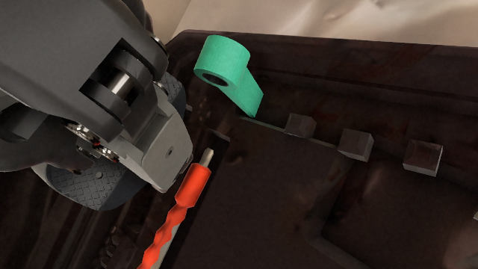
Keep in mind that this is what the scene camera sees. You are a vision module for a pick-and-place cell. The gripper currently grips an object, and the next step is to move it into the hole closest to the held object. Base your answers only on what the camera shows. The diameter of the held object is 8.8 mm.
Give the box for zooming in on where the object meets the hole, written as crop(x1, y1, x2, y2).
crop(90, 50, 280, 240)
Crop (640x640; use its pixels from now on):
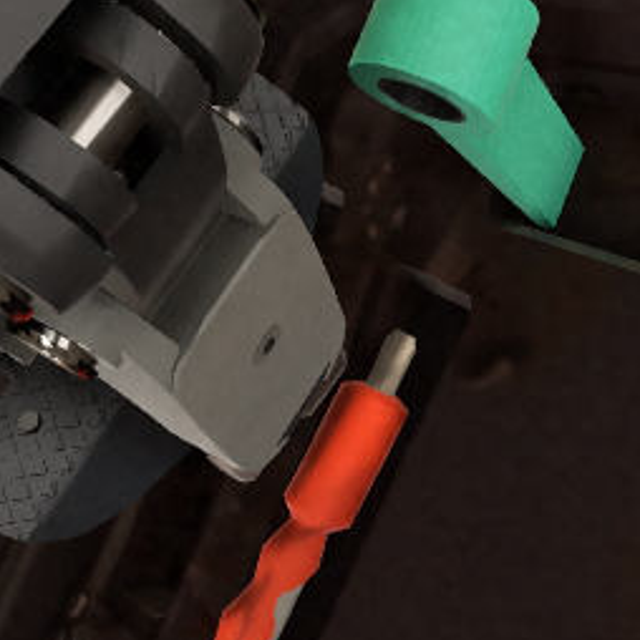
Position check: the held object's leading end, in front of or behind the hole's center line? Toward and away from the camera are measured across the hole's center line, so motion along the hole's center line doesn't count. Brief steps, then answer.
Leading end at (322, 339), hole at (421, 101)
Gap along the axis ≈ 33.6 mm
Pushed straight in, it lands at (418, 105)
Its miss has a component of 5.1 px away from the viewer
Scale that way ≈ 1.96 px/mm
Offset = 5.1 / 1.96 = 2.6 mm
Answer: behind
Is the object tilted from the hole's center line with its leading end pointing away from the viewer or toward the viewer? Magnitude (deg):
away, 14°
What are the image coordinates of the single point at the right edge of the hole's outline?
(461, 118)
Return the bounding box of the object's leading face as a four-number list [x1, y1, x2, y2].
[294, 318, 351, 360]
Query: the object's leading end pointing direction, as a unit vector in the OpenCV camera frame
[0.52, -0.76, 0.39]
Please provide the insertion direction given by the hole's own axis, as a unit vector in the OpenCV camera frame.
[0.36, -0.92, 0.13]
